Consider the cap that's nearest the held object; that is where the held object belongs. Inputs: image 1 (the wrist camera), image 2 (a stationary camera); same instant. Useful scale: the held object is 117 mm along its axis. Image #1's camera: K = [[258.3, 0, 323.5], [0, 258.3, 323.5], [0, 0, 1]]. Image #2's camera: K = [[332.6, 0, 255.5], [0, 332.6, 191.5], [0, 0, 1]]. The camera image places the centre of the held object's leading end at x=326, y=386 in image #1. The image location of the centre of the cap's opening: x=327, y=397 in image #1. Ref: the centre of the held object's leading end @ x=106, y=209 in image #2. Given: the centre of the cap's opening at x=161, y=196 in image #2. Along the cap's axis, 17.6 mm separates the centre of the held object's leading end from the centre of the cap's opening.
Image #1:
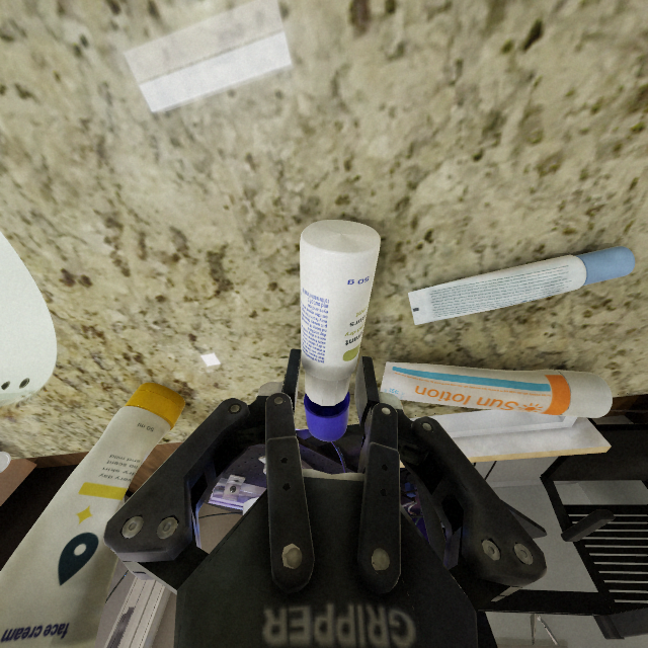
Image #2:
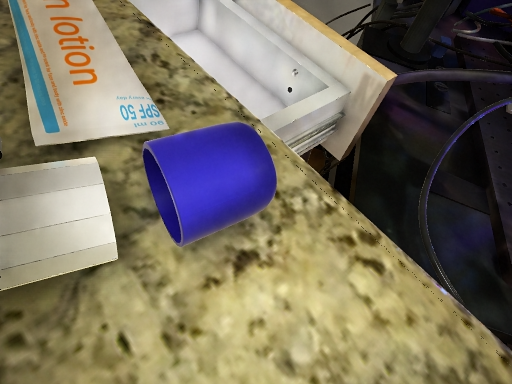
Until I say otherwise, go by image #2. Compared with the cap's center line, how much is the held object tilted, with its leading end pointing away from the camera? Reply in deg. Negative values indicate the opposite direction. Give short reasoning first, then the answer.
If it were straight, the held object would be seen about 89° from end-on
It's seen about 87° from end-on
Its back end leans 89 - 87 = 2° towards the camera, so its leading end points away from the camera
So: 2
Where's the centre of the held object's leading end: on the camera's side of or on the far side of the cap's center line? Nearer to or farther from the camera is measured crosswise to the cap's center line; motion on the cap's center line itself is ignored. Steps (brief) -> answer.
Image #2: leading end at x=106, y=209, cap at x=161, y=196
Image #1: leading end at x=326, y=386, cap at x=327, y=397
Let g be the gap along the axis, d the offset away from image #2's camera, and s the offset downward in image #2
s ≈ -1.8 mm
In image #2 it looks 16.9 mm out along the axis: 0.99 g + 0.16 d = 16.9
In image #1 it looks -0.3 mm across the axis (right is positive): 0.59 d - 0.81 s = -0.3
Solving: g = 17.6 mm, d = -3.0 mm
So: Camera's side
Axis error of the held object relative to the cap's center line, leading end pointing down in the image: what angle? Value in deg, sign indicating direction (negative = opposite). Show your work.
Leading end at x=106, y=209
20 mm back along its center line: x=30, y=224
If it were straight, that would be at x=33, y=232
The difference has a component of 8.7 px up in the image
At about 3.55 px/mm, that's 8.7 / 3.55 = 2.5 mm
Its back end leans asin(2.5 / 20) = 7° that way, so its leading end points down in the image
So: 7
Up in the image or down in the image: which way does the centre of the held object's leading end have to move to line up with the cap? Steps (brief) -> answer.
Leading end at x=106, y=209, cap at x=161, y=196
Gap along the axis ≈ 17.6 mm
Pushed straight in, it lands at x=161, y=191
Its miss has a component of 5.3 px up in the image
Scale that way ≈ 2.99 px/mm
Offset = 5.3 / 2.99 = 1.8 mm
So: Down
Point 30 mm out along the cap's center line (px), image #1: x=326, y=371
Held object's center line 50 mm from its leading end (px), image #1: x=330, y=340
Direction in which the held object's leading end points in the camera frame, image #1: [-0.05, 0.74, 0.67]
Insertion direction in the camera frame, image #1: [0.03, 0.81, 0.59]
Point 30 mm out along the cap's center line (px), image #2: x=65, y=228
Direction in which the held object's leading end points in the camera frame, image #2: [0.87, -0.20, 0.46]
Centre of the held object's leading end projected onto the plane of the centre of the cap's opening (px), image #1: x=326, y=401
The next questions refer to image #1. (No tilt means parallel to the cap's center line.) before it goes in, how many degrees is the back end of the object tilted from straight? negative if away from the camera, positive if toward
+6°
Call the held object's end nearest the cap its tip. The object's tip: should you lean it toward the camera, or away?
toward
